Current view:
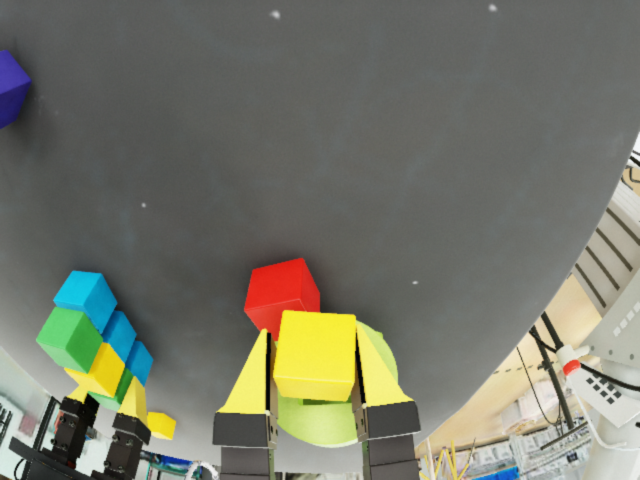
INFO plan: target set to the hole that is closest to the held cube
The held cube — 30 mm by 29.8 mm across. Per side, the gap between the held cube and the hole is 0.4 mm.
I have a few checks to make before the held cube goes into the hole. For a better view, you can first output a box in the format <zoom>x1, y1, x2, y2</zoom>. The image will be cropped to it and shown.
<zoom>260, 320, 390, 450</zoom>
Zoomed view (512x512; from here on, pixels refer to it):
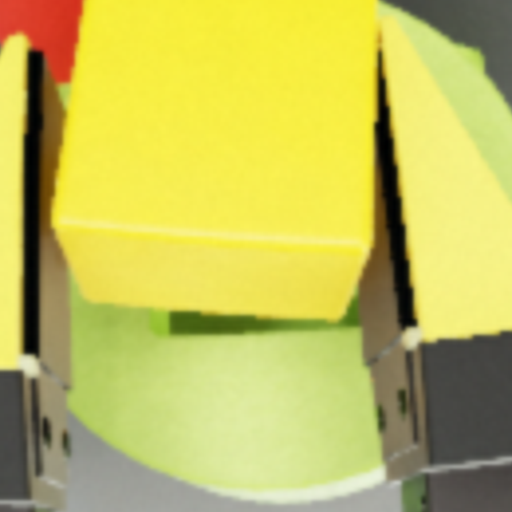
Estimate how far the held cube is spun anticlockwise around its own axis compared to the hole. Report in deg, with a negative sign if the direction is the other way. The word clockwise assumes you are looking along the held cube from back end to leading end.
-6
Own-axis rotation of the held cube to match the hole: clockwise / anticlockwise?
anticlockwise
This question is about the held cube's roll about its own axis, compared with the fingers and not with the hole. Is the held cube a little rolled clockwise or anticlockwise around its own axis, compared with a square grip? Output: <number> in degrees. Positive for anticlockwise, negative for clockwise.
-6
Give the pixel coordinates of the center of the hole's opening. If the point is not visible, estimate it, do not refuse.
x=267, y=221
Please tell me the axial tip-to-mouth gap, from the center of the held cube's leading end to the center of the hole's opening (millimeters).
17.2
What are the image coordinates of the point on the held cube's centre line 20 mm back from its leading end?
x=222, y=135
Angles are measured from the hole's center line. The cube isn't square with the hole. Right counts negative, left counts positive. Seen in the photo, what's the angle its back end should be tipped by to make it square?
7°
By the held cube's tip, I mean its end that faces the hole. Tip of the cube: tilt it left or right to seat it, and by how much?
Right by 7°
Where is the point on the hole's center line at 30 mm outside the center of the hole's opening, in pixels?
x=245, y=150
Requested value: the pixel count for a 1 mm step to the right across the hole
7.6
